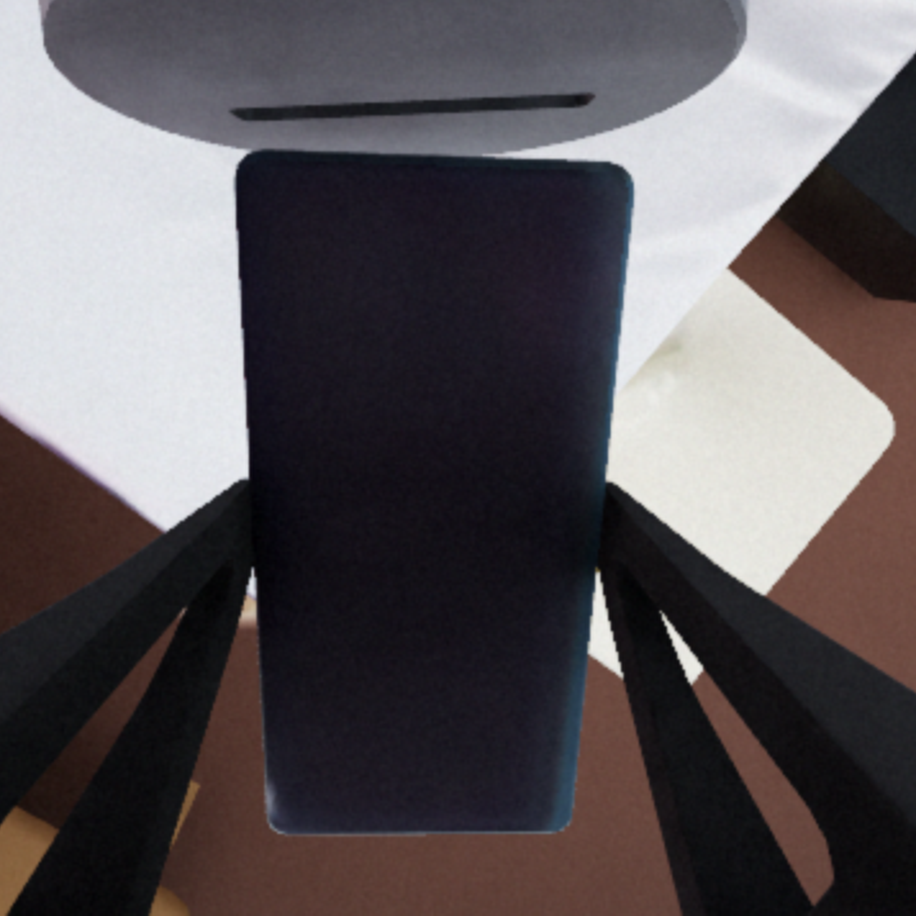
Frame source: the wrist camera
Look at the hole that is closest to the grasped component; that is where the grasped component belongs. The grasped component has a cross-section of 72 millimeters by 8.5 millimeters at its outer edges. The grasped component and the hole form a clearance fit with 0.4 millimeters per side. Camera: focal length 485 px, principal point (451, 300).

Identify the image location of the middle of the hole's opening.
(413, 108)
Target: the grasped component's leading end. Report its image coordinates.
(437, 156)
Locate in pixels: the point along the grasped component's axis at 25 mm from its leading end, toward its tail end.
(434, 291)
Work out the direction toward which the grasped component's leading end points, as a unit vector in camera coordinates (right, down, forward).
[0.03, -0.98, -0.19]
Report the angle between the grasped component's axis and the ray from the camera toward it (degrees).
84
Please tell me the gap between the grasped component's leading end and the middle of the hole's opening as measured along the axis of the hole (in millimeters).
12.0
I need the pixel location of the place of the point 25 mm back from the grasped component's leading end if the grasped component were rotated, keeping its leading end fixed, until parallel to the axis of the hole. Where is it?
(443, 292)
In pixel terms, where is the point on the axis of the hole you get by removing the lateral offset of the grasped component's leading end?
(416, 168)
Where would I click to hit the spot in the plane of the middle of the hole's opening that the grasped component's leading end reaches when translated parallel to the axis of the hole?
(434, 87)
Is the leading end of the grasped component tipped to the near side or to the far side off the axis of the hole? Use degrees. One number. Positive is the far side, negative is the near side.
-5
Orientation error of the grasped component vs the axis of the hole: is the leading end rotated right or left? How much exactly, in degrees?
4 deg right
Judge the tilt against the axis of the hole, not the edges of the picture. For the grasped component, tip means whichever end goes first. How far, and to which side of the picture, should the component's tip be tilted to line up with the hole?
4° to the left
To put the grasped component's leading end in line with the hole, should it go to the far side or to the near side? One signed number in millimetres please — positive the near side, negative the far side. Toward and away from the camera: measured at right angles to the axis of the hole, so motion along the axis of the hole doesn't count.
-12.1
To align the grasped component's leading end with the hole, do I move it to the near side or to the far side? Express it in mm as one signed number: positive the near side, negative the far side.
-12.1
